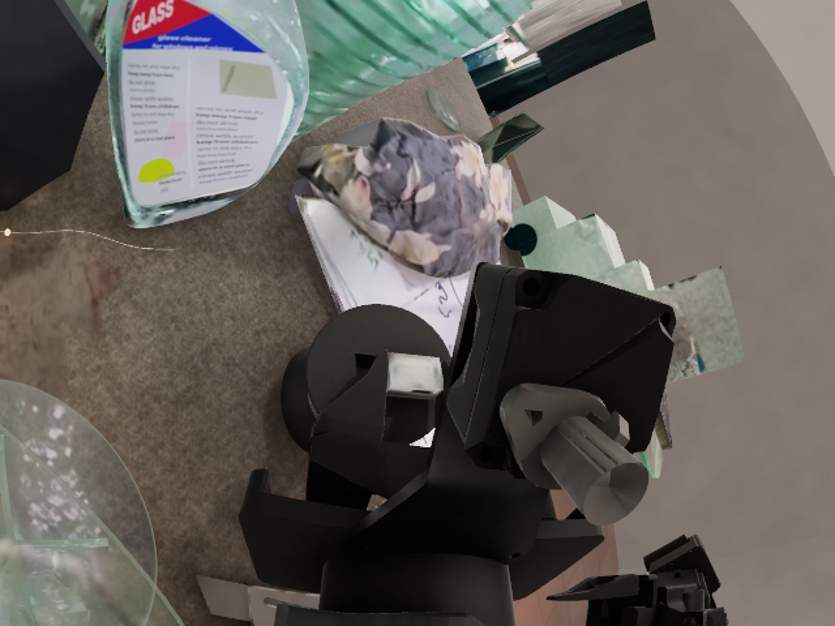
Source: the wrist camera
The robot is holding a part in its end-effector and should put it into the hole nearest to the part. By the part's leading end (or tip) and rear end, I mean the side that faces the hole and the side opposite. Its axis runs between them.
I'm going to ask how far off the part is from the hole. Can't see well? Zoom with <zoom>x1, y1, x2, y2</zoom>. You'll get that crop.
<zoom>340, 310, 500, 470</zoom>
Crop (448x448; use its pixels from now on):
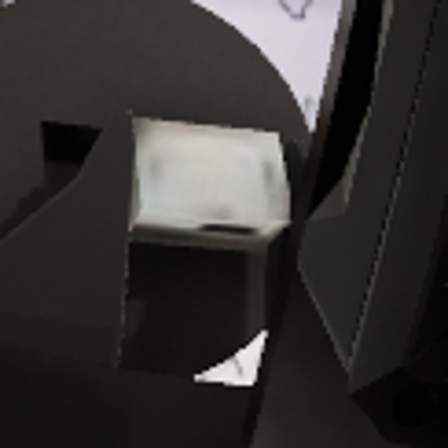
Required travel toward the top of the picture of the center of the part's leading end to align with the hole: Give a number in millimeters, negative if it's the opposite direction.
6.5
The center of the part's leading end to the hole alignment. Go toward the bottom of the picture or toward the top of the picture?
Up
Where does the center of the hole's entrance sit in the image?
x=116, y=175
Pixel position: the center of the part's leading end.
x=192, y=204
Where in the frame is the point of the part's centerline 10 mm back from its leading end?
x=204, y=185
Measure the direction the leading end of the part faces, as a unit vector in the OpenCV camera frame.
[-0.22, 0.48, 0.85]
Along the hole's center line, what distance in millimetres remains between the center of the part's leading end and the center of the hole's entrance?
7.3 mm
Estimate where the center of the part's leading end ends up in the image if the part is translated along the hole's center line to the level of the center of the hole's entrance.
x=183, y=214
